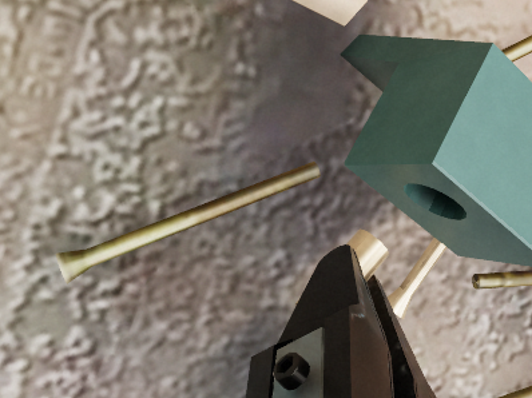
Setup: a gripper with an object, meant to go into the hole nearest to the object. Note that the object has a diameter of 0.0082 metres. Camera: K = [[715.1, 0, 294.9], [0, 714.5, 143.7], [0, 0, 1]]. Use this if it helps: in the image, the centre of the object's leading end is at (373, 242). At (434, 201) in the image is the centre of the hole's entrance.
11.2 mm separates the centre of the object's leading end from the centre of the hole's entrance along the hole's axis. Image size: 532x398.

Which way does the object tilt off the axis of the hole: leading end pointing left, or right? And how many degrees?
right, 12.1 degrees

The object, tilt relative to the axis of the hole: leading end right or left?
right

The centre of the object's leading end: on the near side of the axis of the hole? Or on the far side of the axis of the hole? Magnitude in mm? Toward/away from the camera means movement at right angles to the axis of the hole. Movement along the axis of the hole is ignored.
far side, 9 mm

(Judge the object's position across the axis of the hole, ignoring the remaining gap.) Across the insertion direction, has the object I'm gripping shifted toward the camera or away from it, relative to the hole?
It has shifted away from the camera.

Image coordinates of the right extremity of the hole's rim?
(466, 217)

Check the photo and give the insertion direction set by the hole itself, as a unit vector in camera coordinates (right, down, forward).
[0.48, -0.82, 0.31]

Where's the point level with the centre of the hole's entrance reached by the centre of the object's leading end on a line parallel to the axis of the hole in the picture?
(396, 198)
